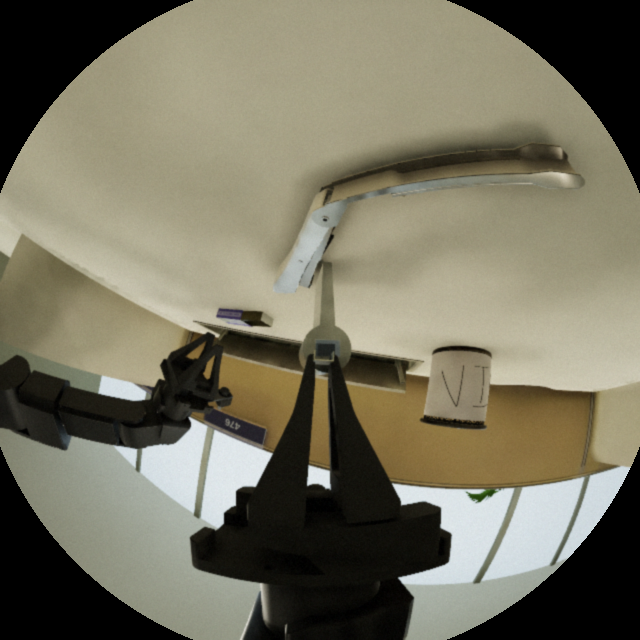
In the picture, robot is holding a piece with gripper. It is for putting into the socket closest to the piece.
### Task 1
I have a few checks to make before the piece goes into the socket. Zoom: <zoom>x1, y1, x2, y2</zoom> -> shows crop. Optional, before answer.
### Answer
<zoom>280, 310, 380, 410</zoom>
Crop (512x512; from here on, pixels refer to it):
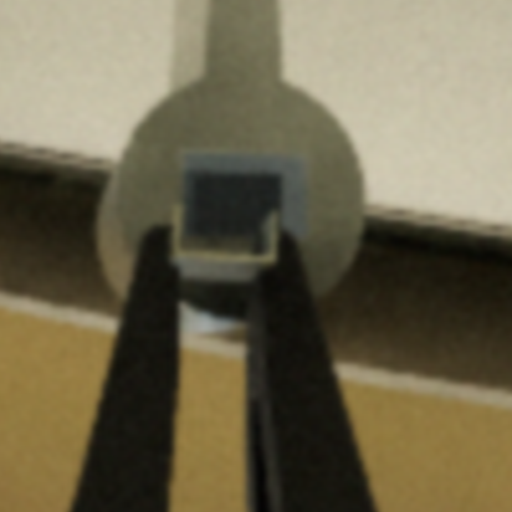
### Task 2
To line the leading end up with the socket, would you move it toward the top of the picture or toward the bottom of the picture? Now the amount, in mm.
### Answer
up, 7.1 mm
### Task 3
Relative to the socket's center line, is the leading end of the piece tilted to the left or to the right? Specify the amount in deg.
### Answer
right, 6°
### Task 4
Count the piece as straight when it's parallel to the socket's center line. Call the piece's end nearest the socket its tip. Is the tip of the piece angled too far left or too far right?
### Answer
Too far right
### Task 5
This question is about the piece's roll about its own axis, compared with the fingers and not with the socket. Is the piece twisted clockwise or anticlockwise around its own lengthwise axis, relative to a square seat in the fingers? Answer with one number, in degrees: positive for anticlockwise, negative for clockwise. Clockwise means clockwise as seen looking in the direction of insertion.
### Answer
-2
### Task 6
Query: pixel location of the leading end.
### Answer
(212, 258)
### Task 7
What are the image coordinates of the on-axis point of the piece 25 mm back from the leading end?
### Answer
(225, 234)
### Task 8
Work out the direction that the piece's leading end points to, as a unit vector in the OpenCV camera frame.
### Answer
[-0.04, 0.25, 0.97]
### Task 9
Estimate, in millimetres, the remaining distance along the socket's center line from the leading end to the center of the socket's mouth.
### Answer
Hard to tell when looking along the axis: probably 0 to 12 mm. A look from the side would help.
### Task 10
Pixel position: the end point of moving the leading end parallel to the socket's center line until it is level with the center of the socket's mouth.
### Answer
(211, 259)
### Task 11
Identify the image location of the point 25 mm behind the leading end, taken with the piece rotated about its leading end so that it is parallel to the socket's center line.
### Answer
(257, 232)
